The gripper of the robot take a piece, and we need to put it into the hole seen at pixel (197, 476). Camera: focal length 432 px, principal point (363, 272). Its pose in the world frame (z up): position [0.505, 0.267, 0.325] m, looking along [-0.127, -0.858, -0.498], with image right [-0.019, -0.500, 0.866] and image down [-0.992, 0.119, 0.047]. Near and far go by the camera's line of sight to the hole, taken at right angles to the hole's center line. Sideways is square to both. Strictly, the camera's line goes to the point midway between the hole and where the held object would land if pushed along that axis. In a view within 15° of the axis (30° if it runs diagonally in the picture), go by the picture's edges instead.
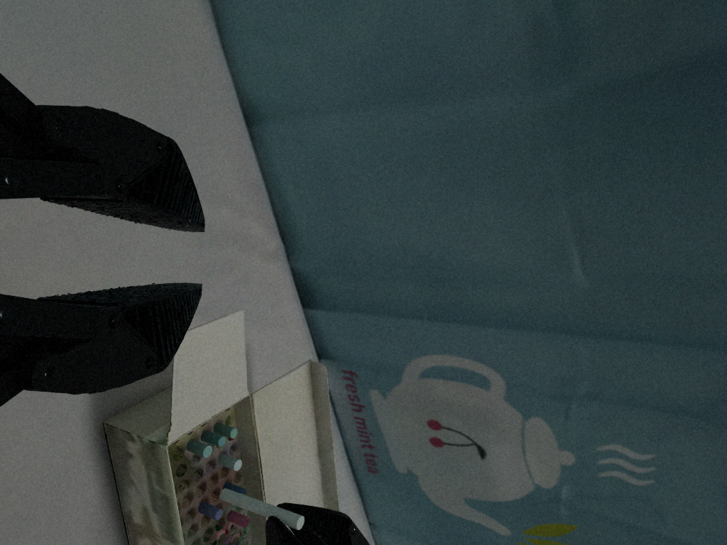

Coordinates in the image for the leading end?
(223, 493)

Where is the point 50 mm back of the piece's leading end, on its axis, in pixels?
(276, 513)

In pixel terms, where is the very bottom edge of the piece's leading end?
(220, 499)

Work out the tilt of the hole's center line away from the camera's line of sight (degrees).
46.3°

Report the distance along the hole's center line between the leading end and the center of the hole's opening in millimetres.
28.2 mm

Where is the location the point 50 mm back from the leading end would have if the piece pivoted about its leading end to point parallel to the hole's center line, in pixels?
(274, 516)

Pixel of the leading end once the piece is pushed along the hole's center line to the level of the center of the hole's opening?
(197, 482)

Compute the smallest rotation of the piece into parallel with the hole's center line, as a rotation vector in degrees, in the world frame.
[-2, -1, 0]

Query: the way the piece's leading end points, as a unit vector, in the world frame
[-0.01, 0.03, -1.00]

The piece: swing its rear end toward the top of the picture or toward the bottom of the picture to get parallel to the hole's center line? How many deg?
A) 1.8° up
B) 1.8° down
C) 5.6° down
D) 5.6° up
B

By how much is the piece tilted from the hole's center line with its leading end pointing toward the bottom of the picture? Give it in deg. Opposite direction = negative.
1.8

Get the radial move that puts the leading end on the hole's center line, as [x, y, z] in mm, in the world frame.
[5.0, -0.4, 0.0]

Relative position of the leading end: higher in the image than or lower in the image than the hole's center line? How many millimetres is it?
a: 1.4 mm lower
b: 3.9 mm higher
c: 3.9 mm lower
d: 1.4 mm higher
c

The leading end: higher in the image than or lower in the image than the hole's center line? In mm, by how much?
lower, 3.9 mm

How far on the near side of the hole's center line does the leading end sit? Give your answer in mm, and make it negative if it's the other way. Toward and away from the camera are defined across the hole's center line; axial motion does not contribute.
-3.2

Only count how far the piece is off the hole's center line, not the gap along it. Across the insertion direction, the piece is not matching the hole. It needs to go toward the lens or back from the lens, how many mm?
Toward the lens, 3.2 mm.
